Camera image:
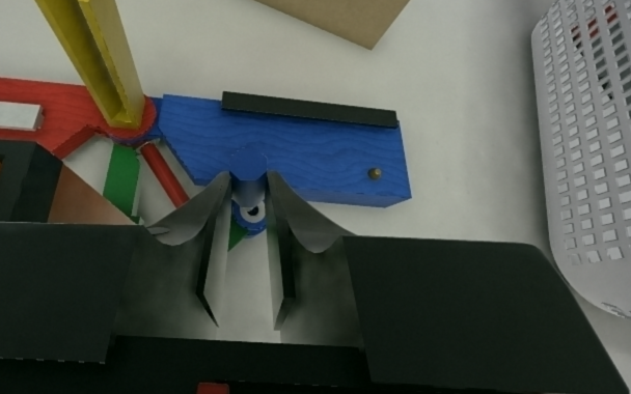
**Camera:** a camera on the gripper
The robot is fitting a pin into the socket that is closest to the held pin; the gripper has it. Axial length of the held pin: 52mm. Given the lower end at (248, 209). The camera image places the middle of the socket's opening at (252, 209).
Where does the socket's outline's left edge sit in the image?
(245, 209)
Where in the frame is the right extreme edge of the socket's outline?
(259, 209)
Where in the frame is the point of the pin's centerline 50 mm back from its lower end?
(248, 166)
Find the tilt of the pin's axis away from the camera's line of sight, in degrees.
21°
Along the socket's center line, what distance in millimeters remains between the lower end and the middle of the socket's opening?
Can't tell exactly when looking along the axis: about 2 to 22 mm. A side view would help.
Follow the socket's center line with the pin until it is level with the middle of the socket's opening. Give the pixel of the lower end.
(245, 213)
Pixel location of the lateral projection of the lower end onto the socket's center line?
(256, 205)
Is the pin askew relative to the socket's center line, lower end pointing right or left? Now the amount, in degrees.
Right, 8°
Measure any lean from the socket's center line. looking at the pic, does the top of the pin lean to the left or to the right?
left
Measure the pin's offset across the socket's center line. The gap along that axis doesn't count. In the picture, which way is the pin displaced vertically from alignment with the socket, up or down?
Down
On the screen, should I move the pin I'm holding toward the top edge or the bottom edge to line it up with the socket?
top
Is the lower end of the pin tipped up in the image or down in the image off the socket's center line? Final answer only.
Down
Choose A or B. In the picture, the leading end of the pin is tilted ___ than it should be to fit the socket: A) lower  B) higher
A
